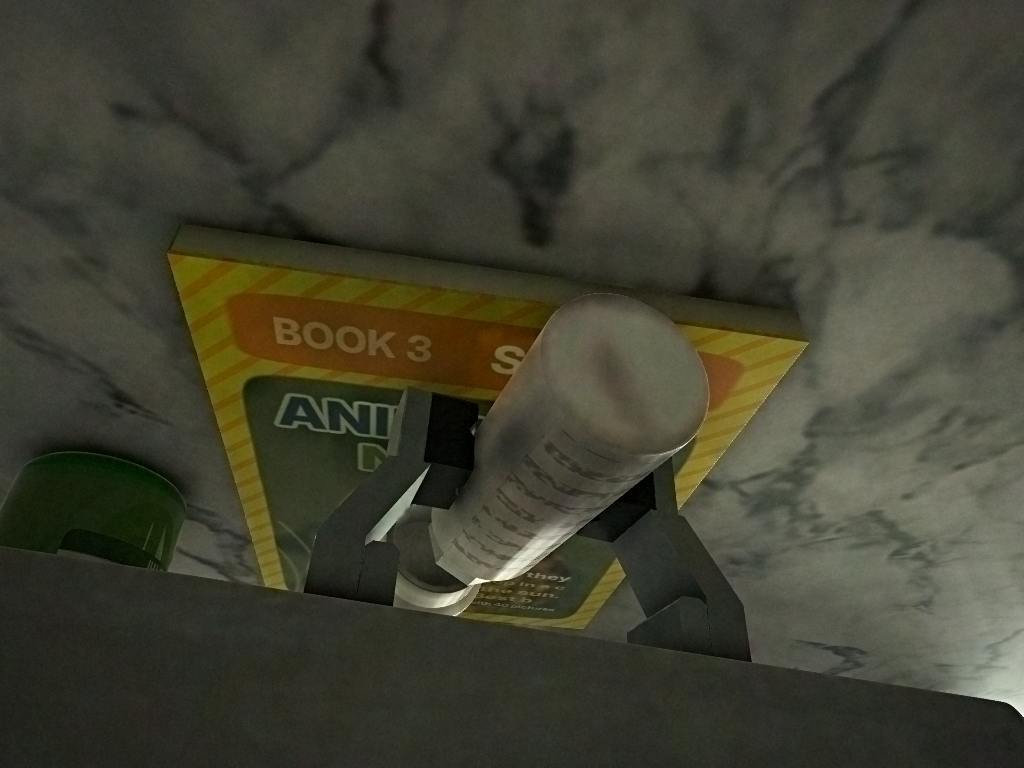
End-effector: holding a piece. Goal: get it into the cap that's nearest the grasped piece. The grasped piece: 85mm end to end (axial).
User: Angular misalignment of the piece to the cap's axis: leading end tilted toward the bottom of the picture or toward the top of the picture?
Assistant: up

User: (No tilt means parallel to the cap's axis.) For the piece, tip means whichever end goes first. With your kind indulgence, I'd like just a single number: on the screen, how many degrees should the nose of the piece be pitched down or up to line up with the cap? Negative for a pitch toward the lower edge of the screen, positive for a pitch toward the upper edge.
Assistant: -7°

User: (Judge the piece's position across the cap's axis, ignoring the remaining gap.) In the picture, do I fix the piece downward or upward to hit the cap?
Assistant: Fix it upward in the picture.

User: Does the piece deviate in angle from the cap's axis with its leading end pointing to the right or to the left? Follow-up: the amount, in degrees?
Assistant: right, 1°

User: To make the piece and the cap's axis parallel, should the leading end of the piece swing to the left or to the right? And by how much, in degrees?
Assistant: left, 1°

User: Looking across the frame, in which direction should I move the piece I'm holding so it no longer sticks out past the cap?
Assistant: To the left.
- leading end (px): (474, 538)
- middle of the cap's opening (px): (439, 541)
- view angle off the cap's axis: 29°
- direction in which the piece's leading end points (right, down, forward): [-0.32, 0.48, 0.81]
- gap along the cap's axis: 16.8 mm
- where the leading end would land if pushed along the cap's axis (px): (455, 564)
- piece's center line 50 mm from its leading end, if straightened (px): (551, 431)
